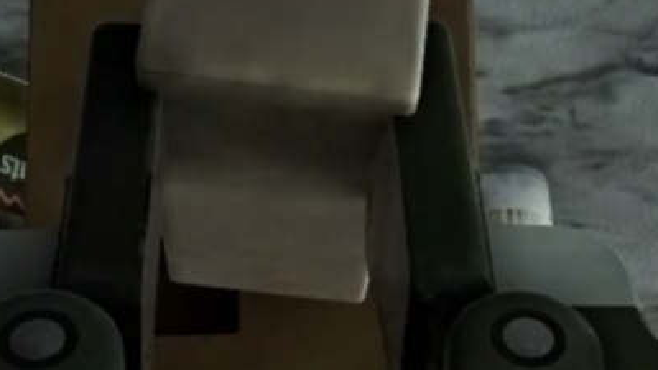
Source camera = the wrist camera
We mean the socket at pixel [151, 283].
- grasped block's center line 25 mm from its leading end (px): (277, 180)
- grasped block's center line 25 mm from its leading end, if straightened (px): (275, 222)

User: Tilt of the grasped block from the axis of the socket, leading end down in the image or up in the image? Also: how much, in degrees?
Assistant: 11° down

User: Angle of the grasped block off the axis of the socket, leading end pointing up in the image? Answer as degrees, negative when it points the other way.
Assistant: -11
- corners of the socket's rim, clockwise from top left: (64, 233), (238, 228), (238, 333), (61, 339)

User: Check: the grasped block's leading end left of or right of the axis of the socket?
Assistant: right

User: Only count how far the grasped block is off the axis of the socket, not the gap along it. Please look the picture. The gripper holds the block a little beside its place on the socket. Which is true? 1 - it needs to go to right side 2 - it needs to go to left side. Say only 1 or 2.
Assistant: 2

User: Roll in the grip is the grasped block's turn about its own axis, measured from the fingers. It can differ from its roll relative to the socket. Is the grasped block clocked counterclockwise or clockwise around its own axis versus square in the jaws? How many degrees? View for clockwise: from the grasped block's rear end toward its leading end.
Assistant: 7° clockwise
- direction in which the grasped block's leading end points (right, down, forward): [-0.11, 0.43, 0.90]

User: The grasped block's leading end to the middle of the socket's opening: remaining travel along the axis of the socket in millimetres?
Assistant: Hard to tell when looking along the axis: roughly 21 to 48 mm. A look from the side would help.

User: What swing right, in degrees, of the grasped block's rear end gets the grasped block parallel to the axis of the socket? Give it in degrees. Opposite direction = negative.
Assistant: 0
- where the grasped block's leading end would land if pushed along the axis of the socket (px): (272, 258)

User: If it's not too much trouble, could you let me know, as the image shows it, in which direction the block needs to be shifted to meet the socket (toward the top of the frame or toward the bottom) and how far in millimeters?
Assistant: Toward the bottom of the frame, 4 mm
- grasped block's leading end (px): (273, 239)

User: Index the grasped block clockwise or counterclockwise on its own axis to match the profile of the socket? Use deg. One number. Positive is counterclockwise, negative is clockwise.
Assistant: 8

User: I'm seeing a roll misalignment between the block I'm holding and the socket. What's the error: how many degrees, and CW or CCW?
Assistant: 8° CW
